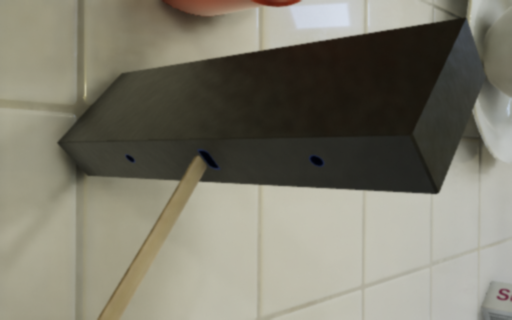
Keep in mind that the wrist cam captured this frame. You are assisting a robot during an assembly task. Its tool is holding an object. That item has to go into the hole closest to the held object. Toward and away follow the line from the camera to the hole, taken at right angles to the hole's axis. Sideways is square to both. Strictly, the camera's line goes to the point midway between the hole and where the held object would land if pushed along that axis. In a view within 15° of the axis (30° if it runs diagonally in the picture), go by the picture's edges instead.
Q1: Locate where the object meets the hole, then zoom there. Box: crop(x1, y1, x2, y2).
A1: crop(140, 120, 260, 240)
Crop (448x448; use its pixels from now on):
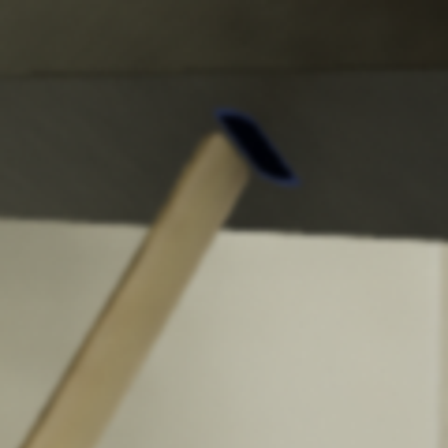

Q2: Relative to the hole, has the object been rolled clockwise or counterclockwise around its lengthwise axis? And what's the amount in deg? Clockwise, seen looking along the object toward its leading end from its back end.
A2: Counterclockwise, 1°

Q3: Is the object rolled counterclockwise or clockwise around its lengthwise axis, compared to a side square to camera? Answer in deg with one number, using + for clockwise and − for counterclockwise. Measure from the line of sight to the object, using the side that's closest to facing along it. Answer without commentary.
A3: +34

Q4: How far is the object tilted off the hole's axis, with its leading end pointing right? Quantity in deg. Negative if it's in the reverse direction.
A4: -3

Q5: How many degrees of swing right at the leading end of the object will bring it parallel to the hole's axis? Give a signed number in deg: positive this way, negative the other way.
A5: +3

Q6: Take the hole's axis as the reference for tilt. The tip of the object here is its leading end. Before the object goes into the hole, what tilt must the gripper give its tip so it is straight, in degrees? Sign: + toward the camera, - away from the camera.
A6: +5°

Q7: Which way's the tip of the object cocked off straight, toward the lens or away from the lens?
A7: Away

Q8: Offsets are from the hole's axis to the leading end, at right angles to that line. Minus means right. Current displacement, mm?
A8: 2 mm

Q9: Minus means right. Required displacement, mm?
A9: -2 mm

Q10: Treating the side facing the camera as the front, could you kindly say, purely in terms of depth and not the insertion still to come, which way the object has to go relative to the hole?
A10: Toward the back

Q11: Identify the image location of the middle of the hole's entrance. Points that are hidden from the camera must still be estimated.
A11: (256, 147)

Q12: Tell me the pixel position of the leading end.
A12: (229, 151)

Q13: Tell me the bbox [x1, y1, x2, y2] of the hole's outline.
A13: [220, 115, 292, 179]

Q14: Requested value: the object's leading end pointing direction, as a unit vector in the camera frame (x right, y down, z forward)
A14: [0.39, -0.71, 0.58]

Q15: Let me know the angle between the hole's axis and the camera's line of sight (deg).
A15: 62°

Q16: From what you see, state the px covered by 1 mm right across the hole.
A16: 12.1

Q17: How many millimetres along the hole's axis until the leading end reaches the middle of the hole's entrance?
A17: 3 mm

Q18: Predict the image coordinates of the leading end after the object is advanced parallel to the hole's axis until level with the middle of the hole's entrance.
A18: (246, 129)

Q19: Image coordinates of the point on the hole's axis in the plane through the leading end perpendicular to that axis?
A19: (240, 170)

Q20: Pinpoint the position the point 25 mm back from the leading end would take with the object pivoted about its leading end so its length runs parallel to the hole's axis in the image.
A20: (56, 391)
